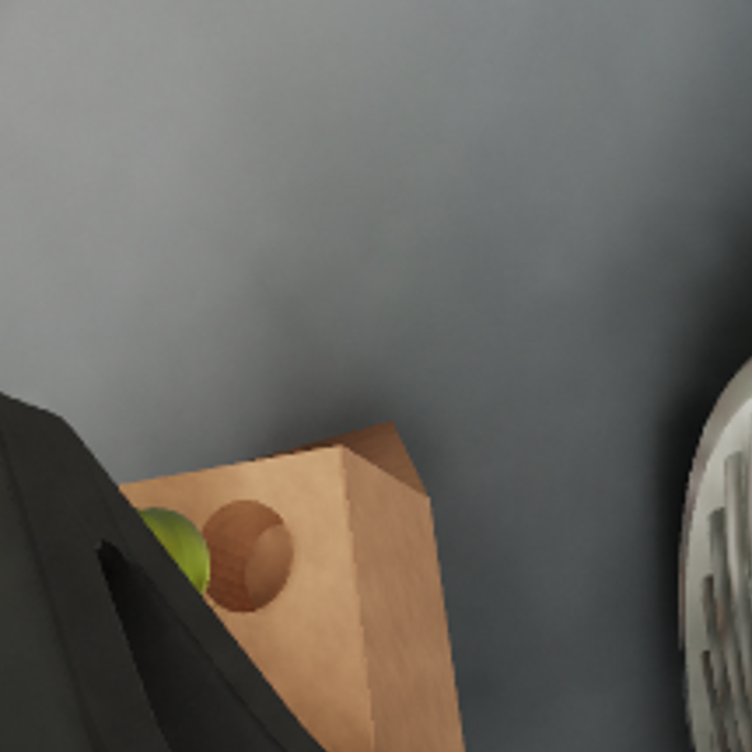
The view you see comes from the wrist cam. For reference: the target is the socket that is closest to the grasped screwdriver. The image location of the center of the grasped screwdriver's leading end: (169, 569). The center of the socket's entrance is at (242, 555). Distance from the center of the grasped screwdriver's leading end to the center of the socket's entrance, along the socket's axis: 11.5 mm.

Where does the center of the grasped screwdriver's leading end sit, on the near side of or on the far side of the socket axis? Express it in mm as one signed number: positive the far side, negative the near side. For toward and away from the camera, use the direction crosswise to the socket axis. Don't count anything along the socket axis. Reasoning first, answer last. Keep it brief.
Leading end at (169, 569), socket at (242, 555)
Gap along the axis ≈ 11.5 mm
Pushed straight in, it lands at (218, 586)
Its miss has a component of 13.2 px to the far side
Scale that way ≈ 8.38 px/mm
Offset = 13.2 / 8.38 = 1.6 mm
Answer: 1.6

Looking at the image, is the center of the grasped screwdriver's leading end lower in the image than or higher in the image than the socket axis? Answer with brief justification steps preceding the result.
Leading end at (169, 569), socket at (242, 555)
Gap along the axis ≈ 11.5 mm
Pushed straight in, it lands at (218, 586)
Its miss has a component of 37.4 px toward the bottom of the picture
Scale that way ≈ 9.5 px/mm
Offset = 37.4 / 9.5 = 3.9 mm
Answer: lower

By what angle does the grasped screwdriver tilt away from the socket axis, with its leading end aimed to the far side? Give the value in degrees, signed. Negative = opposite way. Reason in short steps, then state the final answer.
If it were straight, the grasped screwdriver would be seen about 29° from end-on
It's seen about 29° from end-on
Its back end leans 29 - 29 = 0°
Answer: 0
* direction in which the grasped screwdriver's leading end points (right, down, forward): [0.51, 0.35, 0.78]
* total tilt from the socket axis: 2°
